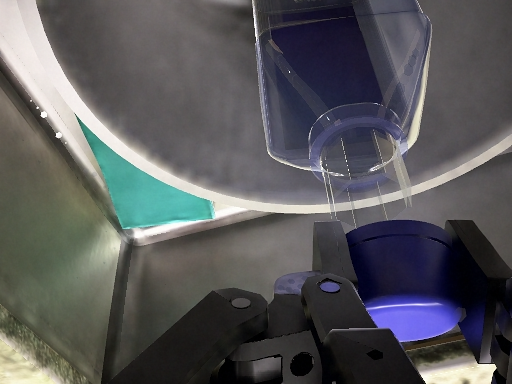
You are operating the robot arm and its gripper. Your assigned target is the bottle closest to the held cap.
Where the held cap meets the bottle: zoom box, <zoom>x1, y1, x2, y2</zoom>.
<zoom>220, 94, 510, 384</zoom>
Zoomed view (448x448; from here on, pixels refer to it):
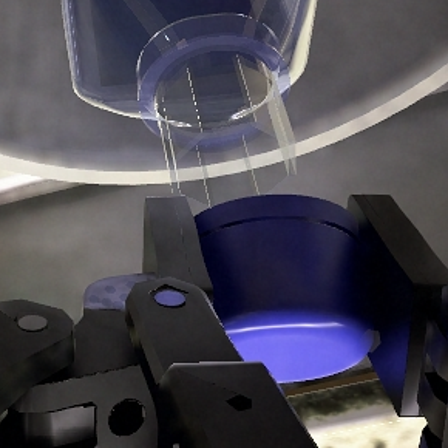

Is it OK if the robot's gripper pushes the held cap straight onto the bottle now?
No. Swing the held cap's rear end 8 degrees right and 10 degrees to the near side, pivoting on its leading end. Shift the held cap 2.9 mm left and 1.6 mm to the far side. Then push it straight on.

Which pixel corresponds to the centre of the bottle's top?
(232,169)

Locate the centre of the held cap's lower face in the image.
(266,237)

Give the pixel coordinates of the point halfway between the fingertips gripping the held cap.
(260,251)

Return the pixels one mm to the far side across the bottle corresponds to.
3.4

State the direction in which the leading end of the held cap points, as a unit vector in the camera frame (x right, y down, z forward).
[0.02, -0.85, 0.53]

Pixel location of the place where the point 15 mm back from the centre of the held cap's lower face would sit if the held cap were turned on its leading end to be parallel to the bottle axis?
(285,307)

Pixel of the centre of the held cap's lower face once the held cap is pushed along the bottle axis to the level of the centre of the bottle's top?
(245,160)

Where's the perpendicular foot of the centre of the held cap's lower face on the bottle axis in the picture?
(252,246)
